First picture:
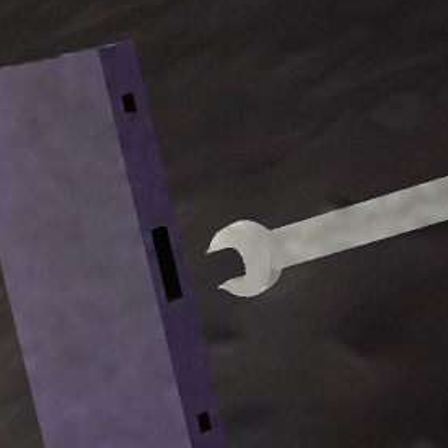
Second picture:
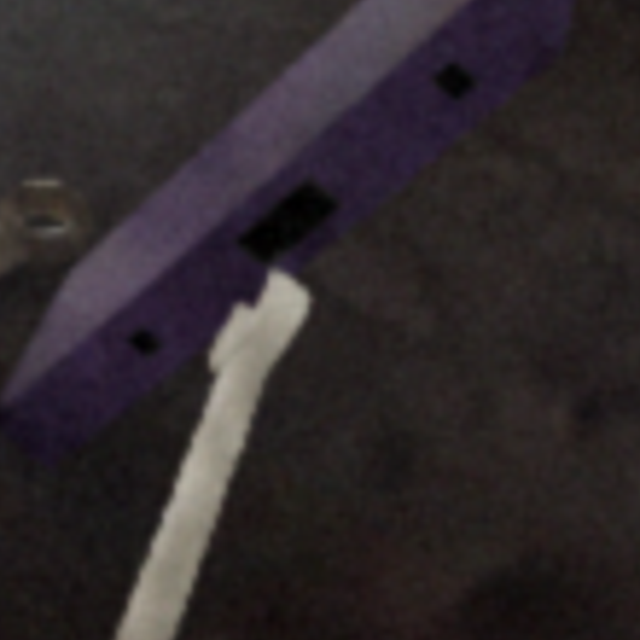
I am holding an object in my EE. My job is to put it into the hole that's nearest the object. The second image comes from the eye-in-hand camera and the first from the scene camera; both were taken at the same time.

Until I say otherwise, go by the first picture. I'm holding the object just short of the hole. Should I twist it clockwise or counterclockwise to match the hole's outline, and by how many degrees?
Clockwise, 3.8 degrees.

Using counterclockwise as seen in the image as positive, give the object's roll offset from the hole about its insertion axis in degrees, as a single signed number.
3.8

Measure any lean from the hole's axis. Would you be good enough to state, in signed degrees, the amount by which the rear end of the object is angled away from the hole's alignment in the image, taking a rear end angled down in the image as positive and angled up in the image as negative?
-7.1°

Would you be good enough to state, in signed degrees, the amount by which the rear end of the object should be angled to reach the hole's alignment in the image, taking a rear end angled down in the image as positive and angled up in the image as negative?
+7.1°

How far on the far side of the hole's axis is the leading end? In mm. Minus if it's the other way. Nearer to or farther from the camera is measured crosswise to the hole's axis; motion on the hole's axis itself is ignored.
3.3

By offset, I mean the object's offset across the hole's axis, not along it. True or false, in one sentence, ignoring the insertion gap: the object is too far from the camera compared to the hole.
True, it is too far from the camera.

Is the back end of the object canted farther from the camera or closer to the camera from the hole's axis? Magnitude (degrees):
closer, 1.9°

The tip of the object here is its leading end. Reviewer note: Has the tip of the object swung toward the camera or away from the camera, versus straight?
The tip has swung 1.9° away from the camera.
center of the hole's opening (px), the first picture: [167, 263]
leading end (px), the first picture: [217, 267]
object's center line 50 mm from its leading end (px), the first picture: [411, 208]
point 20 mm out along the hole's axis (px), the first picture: [244, 252]
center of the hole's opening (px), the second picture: [287, 224]
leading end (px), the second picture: [271, 295]
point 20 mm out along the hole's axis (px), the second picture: [245, 321]
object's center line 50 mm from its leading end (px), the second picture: [177, 550]
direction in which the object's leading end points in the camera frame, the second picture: [0.25, -0.38, 0.89]
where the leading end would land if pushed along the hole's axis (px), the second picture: [292, 246]
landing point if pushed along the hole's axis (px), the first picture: [177, 272]
